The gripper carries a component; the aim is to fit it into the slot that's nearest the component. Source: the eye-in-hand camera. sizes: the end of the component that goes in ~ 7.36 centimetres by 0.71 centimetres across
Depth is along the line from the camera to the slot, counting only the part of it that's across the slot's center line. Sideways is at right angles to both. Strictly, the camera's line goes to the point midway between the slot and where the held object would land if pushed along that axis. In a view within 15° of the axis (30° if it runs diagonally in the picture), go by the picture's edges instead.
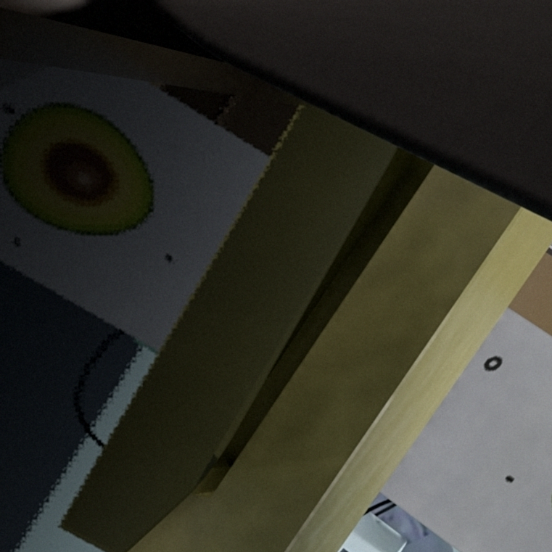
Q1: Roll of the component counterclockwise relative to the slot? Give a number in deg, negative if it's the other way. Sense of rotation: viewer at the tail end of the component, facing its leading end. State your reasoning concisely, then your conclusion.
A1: Across its leading end, its midline runs from (275, 285) to (308, 307)
Matched to the slot, that would run from (275, 285) to (308, 307)
So it's rolled about 0°
Answer: 0

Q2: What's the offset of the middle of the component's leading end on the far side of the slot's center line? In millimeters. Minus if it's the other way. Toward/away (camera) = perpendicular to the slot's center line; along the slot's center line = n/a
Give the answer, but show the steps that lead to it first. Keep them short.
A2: Leading end at (292, 296), slot at (302, 298)
Gap along the axis ≈ 9.4 mm
Pushed straight in, it lands at (309, 304)
Its miss has a component of 9.6 px towards the camera
Scale that way ≈ 5.41 px/mm
Offset = 9.6 / 5.41 = 1.8 mm
Answer: -1.8

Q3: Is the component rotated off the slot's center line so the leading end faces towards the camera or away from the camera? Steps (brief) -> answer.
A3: Leading end at (292, 296)
50 mm back along its center line: (150, 373)
If it were straight, that would be at (139, 228)
The difference has a component of 57.1 px towards the camera
At about 8.41 px/mm, that's 57.1 / 8.41 = 6.8 mm
Its tail end leans asin(6.8 / 50) = 8° that way, so its leading end points away from the camera
Answer: Away

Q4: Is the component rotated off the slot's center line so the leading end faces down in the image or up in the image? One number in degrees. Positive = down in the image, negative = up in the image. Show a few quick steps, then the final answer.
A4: Leading end at (292, 296)
50 mm back along its center line: (150, 373)
If it were straight, that would be at (139, 228)
The difference has a component of 127.7 px down in the image
At about 9.28 px/mm, that's 127.7 / 9.28 = 13.8 mm
Its tail end leans asin(13.8 / 50) = 16° that way, so its leading end points up in the image
Answer: -16

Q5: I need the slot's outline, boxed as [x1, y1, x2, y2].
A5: [152, 86, 461, 504]

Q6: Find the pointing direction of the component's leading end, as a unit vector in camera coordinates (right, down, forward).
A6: [0.22, -0.25, 0.94]
